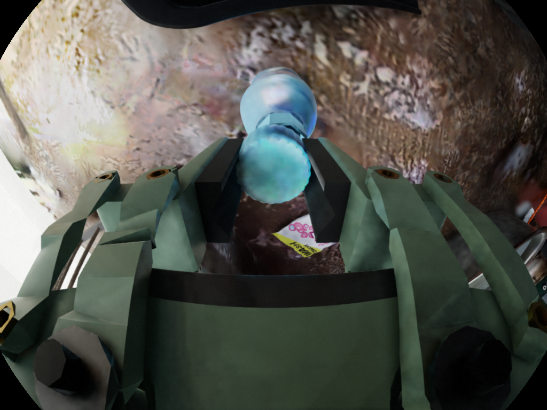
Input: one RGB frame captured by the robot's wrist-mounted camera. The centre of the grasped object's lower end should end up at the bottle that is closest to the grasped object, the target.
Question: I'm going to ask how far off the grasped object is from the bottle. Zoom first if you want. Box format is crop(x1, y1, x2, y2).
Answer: crop(200, 110, 340, 250)
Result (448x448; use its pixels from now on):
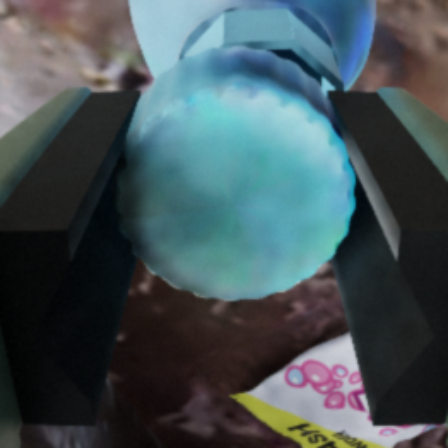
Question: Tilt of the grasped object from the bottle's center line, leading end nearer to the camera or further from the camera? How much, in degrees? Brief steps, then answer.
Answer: If it were straight, the grasped object would be seen about 28° from end-on
It's seen about 23° from end-on
Its rear end leans 28 - 23 = 5° nearer to the camera, so its leading end points further from the camera
Answer: 5° further
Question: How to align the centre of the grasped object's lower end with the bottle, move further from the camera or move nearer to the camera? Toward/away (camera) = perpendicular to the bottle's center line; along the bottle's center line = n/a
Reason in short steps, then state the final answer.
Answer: Leading end at (234, 145), bottle at (262, 117)
Gap along the axis ≈ 3.5 mm
Pushed straight on, it lands at (234, 135)
Its miss has a component of 16.5 px further from the camera
Scale that way ≈ 5.79 px/mm
Offset = 16.5 / 5.79 = 2.8 mm
Answer: nearer
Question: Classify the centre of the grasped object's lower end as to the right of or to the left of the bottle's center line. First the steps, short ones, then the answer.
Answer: Leading end at (234, 145), bottle at (262, 117)
Gap along the axis ≈ 3.5 mm
Pushed straight on, it lands at (234, 135)
Its miss has a component of 29.0 px to the left
Scale that way ≈ 6.53 px/mm
Offset = 29.0 / 6.53 = 4.4 mm
Answer: left
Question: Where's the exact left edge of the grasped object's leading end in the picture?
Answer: (129, 152)
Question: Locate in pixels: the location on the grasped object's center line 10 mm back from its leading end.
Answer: (234, 173)
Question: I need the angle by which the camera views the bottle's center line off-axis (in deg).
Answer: 26
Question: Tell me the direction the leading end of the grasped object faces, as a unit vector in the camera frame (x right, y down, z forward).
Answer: [0.00, -0.59, 0.81]
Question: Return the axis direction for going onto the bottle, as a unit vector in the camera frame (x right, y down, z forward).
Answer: [-0.01, -0.66, 0.75]
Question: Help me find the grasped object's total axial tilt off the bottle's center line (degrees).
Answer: 5
